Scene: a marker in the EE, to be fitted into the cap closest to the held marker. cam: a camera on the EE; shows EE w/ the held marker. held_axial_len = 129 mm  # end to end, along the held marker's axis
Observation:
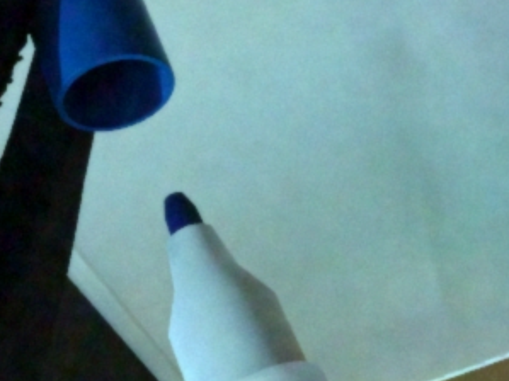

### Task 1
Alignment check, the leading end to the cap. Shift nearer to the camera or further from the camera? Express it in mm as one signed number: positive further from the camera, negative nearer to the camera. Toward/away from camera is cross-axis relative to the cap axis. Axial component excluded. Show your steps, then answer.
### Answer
Leading end at [172, 194], cap at [117, 95]
Gap along the axis ≈ 16.8 mm
Pushed straight in, it lands at [128, 81]
Its miss has a component of 8.9 px nearer to the camera
Scale that way ≈ 4.82 px/mm
Offset = 8.9 / 4.82 = 1.8 mm
Final answer: 1.8

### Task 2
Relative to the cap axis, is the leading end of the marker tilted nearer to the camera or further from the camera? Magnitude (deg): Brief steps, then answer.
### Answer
If it were straight, the marker would be seen about 62° from end-on
It's seen about 57° from end-on
Its tail end leans 62 - 57 = 5° nearer to the camera, so its leading end points further from the camera
Final answer: 5° further

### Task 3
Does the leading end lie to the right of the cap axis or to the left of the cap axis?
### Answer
right

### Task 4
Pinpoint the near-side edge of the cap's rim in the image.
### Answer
[104, 63]

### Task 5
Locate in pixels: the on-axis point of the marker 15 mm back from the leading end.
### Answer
[216, 299]

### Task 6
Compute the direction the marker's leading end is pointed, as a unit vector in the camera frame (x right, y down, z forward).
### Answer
[-0.40, -0.84, 0.38]

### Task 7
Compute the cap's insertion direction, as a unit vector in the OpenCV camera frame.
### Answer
[-0.39, -0.87, 0.31]

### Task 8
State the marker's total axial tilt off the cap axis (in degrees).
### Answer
5
